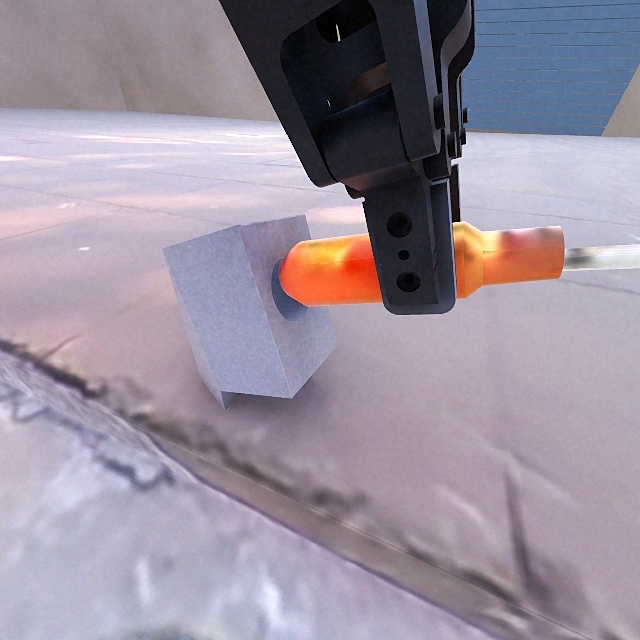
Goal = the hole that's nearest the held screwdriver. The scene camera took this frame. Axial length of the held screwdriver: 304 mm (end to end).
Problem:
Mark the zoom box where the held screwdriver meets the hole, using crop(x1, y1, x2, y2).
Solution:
crop(200, 90, 580, 470)
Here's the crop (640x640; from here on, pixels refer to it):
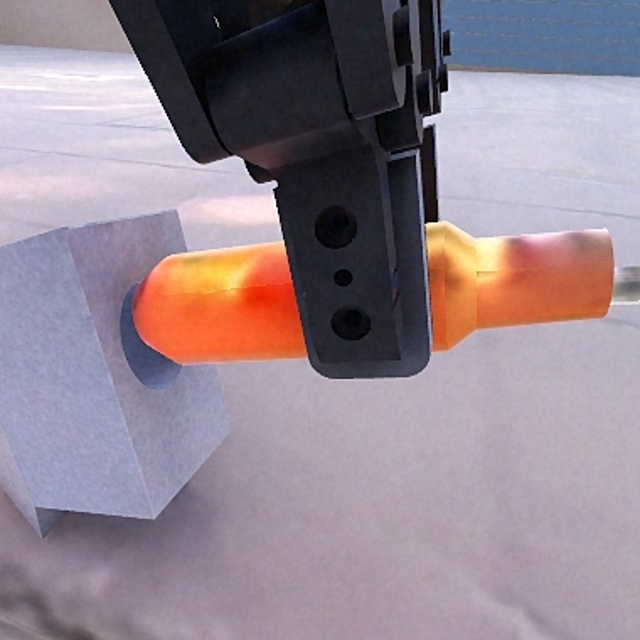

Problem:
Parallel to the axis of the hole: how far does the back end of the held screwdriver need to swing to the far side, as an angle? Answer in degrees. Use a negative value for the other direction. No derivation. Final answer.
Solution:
0

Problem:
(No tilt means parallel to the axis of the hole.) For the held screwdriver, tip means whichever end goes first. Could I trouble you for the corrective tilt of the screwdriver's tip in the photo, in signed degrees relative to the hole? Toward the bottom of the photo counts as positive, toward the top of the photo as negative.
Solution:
+4°

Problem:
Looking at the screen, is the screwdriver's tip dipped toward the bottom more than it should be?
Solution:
No
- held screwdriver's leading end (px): (151, 312)
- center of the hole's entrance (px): (155, 335)
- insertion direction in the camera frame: [-0.86, 0.05, 0.51]
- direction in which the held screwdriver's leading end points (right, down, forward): [-0.87, -0.02, 0.49]
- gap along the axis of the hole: 2 mm
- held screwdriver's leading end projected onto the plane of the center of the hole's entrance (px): (145, 313)
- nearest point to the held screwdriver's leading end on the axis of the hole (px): (161, 334)
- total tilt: 4 deg
